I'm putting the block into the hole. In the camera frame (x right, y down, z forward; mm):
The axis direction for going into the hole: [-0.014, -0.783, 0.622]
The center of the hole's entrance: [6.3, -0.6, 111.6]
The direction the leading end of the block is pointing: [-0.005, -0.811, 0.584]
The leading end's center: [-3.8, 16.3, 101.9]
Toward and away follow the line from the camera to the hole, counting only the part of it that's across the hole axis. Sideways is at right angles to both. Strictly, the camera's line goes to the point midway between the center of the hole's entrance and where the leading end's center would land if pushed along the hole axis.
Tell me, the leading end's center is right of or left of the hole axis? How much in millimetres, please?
10 mm left
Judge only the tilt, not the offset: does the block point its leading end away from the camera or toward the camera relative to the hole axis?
toward
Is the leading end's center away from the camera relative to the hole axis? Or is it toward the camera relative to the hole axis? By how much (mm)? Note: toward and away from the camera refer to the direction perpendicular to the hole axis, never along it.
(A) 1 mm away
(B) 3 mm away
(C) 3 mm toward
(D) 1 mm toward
B
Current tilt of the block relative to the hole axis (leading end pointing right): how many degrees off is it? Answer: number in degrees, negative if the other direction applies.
1
